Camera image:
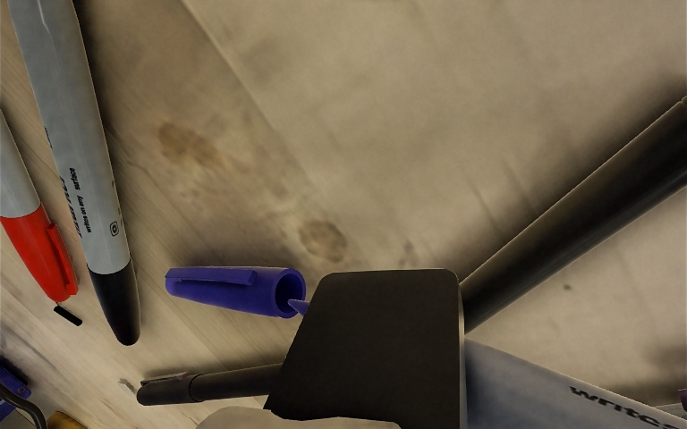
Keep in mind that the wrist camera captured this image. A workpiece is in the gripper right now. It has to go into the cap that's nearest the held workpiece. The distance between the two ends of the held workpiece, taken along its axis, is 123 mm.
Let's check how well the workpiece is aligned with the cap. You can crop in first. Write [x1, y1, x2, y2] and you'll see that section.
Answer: [150, 160, 350, 360]
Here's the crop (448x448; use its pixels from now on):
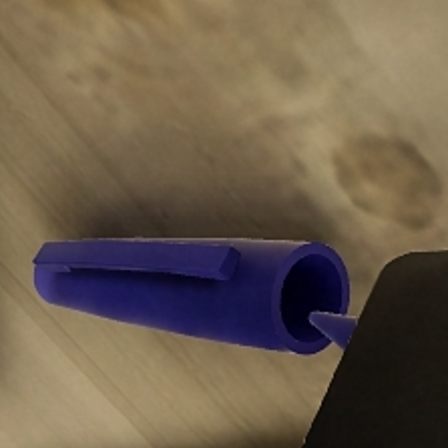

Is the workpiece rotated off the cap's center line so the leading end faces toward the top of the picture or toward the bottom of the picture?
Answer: Up

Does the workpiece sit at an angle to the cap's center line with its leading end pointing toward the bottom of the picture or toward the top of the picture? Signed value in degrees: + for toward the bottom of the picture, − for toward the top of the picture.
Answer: -12

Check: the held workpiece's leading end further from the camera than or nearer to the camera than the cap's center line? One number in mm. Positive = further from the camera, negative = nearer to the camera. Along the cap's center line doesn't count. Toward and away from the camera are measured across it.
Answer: -9.4

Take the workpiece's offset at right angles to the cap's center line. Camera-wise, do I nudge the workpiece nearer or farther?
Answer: farther
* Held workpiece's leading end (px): (312, 316)
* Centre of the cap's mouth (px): (312, 298)
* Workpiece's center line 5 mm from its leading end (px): (348, 333)
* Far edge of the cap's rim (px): (342, 301)
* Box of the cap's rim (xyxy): [280, 253, 342, 342]
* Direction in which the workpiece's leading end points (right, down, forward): [-0.73, -0.13, 0.67]
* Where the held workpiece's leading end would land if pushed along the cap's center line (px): (242, 308)
